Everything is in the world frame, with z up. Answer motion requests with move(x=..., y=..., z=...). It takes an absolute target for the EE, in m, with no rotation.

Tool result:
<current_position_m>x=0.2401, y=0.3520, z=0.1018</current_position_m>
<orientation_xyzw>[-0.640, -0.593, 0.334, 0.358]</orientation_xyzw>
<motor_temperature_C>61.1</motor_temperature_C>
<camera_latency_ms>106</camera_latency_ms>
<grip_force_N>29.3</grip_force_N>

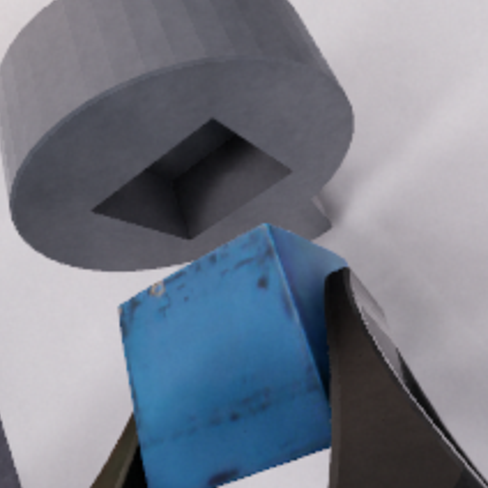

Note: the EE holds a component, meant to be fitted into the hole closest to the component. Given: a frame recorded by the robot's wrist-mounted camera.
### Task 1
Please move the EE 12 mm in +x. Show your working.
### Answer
Now at x=0.2401, y=0.3520, z=0.1018
Move by x=0.0120, y=0.0000, z=0.0000
x: 0.2401 + 0.0120 = 0.2521
y: 0.3520 + 0.0000 = 0.3520
z: 0.1018 + 0.0000 = 0.1018
Final answer: move(x=0.2521, y=0.3520, z=0.1018)
